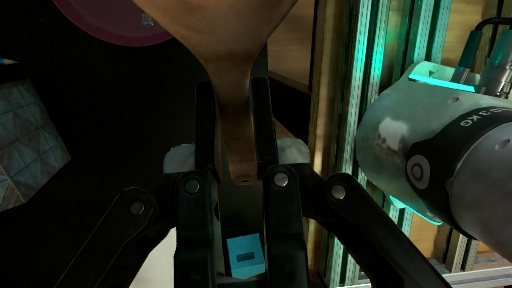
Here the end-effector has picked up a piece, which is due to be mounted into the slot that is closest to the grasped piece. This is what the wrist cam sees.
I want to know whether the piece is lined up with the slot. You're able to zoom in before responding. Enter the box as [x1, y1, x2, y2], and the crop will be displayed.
[160, 48, 400, 288]
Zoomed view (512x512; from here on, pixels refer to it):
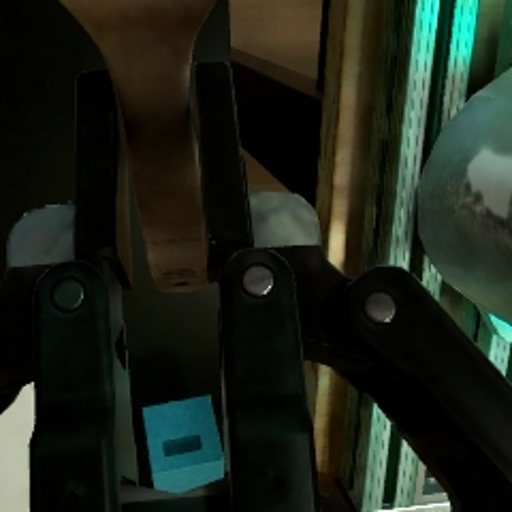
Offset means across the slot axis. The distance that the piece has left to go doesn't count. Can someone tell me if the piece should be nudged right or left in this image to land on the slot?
It should be nudged left.
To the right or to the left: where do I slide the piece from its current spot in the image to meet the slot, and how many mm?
To the left, 6.1 mm
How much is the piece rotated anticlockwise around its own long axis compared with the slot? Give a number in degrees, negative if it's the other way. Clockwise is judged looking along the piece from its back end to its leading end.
-7
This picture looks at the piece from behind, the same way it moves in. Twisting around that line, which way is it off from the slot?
Clockwise.
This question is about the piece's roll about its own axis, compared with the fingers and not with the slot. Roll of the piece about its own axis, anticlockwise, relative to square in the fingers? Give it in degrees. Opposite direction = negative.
0
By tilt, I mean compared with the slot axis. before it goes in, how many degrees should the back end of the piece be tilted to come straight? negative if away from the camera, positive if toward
-24°
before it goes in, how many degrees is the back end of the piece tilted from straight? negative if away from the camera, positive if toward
+24°
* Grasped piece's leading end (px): [182, 284]
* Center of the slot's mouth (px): [182, 445]
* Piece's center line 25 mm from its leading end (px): [180, 273]
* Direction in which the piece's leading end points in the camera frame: [0.00, 0.29, 0.96]
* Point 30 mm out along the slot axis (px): [180, 425]
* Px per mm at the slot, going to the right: 1.6
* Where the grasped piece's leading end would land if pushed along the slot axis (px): [191, 447]
